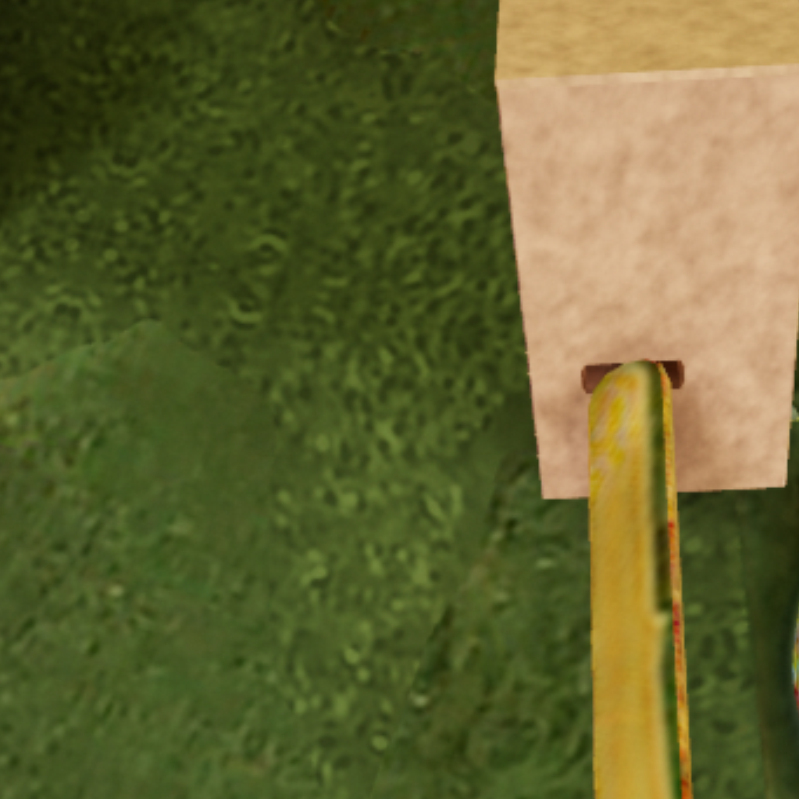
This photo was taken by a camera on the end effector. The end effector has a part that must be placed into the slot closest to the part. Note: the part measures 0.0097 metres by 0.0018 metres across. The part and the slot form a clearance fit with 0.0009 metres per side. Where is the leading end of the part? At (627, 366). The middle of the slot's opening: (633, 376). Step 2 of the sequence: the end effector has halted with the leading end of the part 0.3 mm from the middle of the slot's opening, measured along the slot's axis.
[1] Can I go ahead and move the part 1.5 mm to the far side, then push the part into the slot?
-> No. Swing the part's back end 13 degrees to the near side, pivoting on its leading end. Roll it 27 degrees clockwise, as seen from its back end. Then make that move, and guide it straight in.
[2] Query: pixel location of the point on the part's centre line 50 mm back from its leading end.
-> (642, 773)
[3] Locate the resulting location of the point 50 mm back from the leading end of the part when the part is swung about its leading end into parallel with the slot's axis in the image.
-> (649, 699)
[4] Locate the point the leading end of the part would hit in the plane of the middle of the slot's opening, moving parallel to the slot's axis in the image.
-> (627, 364)
